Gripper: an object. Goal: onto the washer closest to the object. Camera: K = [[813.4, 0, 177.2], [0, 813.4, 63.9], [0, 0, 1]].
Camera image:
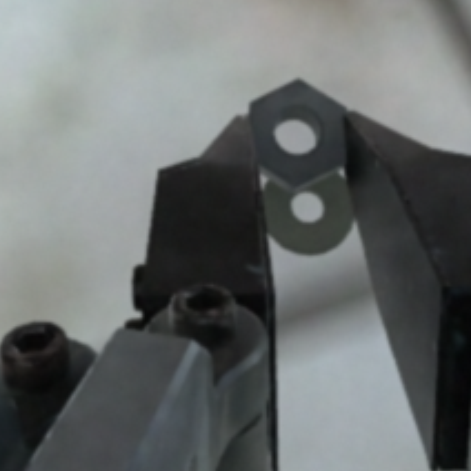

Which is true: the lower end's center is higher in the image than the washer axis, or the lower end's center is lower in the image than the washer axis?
higher

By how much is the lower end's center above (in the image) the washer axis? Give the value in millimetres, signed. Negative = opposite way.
+8.8

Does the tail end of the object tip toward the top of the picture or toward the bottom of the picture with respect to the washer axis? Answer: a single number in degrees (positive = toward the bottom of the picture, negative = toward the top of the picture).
+4
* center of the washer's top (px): (308, 205)
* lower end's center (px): (293, 141)
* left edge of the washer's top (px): (259, 206)
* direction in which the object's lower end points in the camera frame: [0.06, 0.30, 0.95]

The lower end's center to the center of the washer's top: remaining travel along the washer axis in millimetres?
Can't tell exactly when looking along the axis: about 0 to 12 mm. A side view would help.
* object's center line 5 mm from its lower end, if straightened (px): (296, 133)
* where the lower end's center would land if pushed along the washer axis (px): (290, 154)
